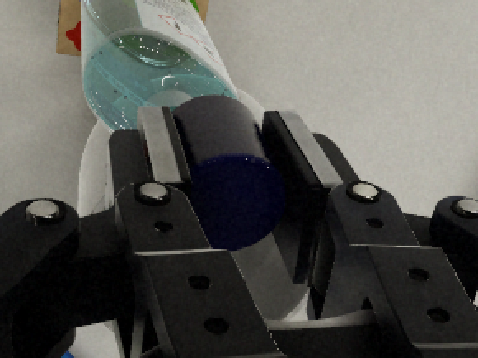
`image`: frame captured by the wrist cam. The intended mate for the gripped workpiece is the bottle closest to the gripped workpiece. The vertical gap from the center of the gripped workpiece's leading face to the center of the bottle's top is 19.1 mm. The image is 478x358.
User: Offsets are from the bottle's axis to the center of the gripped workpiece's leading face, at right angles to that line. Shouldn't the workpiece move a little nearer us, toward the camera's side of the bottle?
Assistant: No

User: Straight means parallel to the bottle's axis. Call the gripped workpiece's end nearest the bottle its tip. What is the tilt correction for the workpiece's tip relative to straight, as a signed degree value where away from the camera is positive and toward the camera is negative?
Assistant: +4°

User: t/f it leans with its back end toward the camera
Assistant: false
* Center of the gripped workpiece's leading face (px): [208, 140]
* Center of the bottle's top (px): [170, 117]
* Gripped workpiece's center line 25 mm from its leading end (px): [228, 203]
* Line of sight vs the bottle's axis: 26°
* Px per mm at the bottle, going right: 3.9
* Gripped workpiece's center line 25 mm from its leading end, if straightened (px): [227, 196]
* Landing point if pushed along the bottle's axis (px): [196, 105]
